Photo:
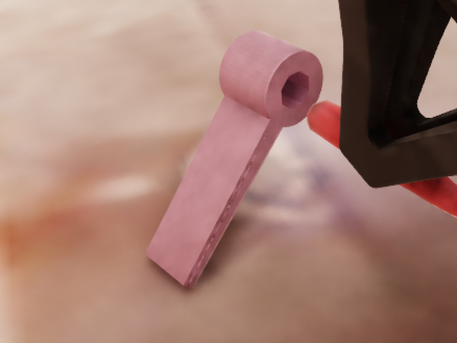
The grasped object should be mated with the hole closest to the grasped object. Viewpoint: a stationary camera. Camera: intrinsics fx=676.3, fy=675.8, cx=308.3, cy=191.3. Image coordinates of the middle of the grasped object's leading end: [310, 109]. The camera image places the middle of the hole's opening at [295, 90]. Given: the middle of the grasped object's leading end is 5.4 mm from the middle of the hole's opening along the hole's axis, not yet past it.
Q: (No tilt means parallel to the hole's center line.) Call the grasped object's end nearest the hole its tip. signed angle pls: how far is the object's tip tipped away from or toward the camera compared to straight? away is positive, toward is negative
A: -5.6°
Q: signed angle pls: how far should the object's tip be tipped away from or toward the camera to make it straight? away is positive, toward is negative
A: +5.6°
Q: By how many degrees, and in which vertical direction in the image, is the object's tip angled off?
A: 4.9° up
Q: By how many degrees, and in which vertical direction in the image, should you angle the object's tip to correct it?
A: 4.9° down
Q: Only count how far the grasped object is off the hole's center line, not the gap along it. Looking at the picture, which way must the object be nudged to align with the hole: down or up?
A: Up
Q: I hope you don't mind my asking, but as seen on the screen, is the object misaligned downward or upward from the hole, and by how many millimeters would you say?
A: Downward, 3 mm
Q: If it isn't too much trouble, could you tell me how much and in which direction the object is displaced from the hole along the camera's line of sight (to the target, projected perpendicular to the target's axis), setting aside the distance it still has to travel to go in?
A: 3 mm away from the camera
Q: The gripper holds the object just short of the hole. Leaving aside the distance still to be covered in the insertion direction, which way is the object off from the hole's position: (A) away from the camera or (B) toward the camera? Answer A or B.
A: A
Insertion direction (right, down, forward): [-0.71, -0.42, 0.57]
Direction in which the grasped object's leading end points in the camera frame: [-0.72, -0.51, 0.48]
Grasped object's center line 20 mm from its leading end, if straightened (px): [366, 136]
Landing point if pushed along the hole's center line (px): [296, 102]
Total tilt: 7.4 deg
